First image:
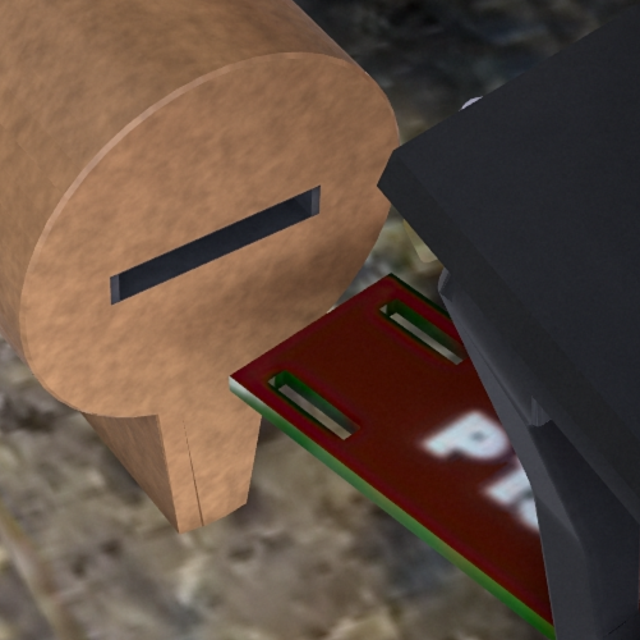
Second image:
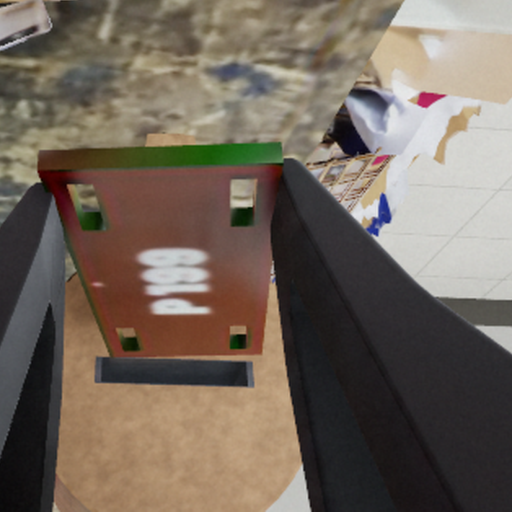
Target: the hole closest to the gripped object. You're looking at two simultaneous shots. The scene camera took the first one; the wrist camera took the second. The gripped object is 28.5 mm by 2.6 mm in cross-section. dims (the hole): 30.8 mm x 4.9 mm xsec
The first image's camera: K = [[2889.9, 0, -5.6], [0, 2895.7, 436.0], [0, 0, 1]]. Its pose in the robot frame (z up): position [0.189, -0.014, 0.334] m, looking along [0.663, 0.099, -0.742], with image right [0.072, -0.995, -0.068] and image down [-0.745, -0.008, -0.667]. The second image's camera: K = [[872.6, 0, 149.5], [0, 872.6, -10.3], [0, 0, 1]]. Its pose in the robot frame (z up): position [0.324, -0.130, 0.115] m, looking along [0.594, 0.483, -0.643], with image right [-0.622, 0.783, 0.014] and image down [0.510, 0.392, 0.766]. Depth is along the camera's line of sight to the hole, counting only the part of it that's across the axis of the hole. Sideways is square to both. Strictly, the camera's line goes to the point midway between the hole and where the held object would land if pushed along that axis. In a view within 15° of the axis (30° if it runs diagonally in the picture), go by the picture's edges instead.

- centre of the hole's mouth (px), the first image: [216, 244]
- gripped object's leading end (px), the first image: [311, 330]
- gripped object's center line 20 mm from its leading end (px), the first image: [418, 410]
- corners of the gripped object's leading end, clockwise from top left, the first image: [229, 375], [391, 272], [390, 286], [229, 390]
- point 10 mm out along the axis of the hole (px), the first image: [256, 288]
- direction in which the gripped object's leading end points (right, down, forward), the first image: [-0.62, -0.52, 0.59]
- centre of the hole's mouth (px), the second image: [174, 371]
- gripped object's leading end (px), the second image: [185, 349]
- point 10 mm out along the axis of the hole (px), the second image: [180, 356]
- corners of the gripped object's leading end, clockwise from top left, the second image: [110, 343], [260, 340], [261, 354], [110, 357]
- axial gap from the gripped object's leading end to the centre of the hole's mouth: 22 mm
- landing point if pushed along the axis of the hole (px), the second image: [172, 384]
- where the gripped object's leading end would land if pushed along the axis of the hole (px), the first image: [219, 230]

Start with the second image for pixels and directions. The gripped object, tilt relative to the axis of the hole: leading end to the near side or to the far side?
far side

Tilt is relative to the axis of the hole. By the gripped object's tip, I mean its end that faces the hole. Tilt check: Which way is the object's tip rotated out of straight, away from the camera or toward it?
The tip is rotated 6° away from the camera.

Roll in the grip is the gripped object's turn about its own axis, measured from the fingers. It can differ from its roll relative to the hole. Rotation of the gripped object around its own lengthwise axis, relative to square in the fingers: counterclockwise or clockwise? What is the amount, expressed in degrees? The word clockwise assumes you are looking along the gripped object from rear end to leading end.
2° clockwise

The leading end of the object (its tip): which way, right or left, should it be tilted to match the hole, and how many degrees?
Left, 7°

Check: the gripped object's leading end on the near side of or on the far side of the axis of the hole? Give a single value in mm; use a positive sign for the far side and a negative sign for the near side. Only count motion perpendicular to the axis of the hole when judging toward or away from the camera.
-2

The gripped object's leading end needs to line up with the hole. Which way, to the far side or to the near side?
far side

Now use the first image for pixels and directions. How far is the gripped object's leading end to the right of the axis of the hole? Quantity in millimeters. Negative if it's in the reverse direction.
2

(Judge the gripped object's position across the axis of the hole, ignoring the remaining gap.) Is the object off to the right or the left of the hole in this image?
The right
